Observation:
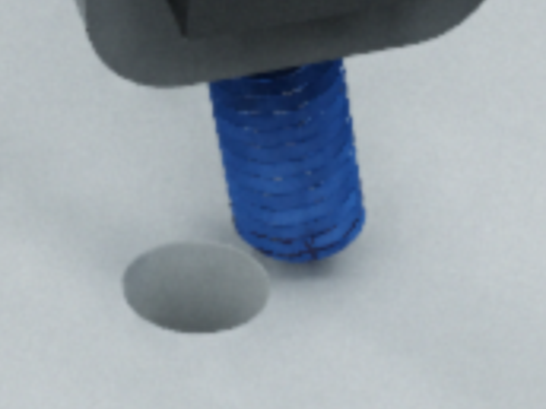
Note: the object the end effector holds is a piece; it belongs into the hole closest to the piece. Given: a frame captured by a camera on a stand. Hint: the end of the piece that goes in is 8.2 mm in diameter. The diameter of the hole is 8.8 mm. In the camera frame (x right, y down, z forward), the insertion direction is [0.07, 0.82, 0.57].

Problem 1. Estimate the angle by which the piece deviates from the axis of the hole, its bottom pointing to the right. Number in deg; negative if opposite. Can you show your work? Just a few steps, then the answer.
Bottom at (299, 220)
10 mm back along its center line: (278, 101)
If it were straight, that would be at (305, 89)
The difference has a component of 27.3 px to the left
At about 16.92 px/mm, that's 27.3 / 16.92 = 1.6 mm
Its upper end leans asin(1.6 / 10) = 9° that way, so its bottom points to the right
=> 9
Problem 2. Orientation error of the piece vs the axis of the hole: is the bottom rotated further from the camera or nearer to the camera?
Further
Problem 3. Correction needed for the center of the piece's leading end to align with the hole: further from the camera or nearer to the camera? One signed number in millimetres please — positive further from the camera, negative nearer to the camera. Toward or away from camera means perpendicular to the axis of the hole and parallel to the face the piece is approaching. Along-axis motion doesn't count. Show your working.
Bottom at (299, 220), hole at (195, 284)
Gap along the axis ≈ 1.7 mm
Pushed straight in, it lands at (298, 241)
Its miss has a component of 47.1 px further from the camera
Scale that way ≈ 10.11 px/mm
Offset = 47.1 / 10.11 = 4.7 mm
=> -4.7
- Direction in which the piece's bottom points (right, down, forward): [0.25, 0.75, 0.61]
